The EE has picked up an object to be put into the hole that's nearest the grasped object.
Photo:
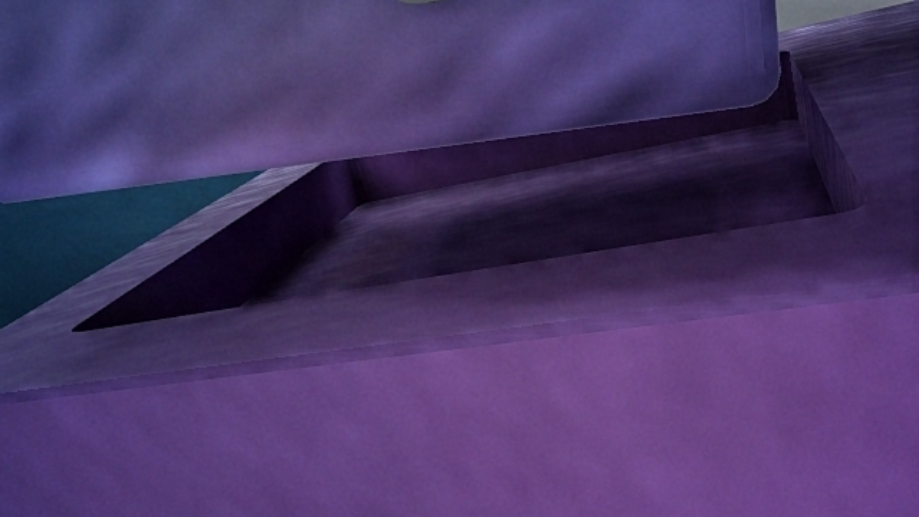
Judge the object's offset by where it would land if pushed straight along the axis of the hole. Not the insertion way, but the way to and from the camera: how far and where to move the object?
2 mm farther from the camera
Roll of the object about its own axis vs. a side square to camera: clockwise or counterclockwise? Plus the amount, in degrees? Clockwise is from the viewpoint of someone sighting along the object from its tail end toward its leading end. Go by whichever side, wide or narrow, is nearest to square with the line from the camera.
20° clockwise
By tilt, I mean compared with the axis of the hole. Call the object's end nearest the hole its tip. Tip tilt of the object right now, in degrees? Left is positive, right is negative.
+6°
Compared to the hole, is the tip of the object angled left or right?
Left.
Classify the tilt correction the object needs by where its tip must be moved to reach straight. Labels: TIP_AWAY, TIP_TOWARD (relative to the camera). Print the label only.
TIP_AWAY
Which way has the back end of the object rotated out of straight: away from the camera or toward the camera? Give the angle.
Away from the camera, 3°
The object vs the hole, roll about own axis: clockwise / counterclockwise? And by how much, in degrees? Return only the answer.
1° clockwise
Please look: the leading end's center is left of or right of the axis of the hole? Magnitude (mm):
4 mm left
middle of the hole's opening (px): [492, 165]
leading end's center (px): [444, 108]
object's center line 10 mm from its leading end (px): [429, 23]
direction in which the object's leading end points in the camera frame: [0.17, 0.95, 0.26]
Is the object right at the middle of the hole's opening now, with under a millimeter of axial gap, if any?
no
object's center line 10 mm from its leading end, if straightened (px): [421, 25]
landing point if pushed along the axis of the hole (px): [463, 177]
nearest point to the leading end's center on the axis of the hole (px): [474, 97]
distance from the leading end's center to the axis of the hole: 4 mm
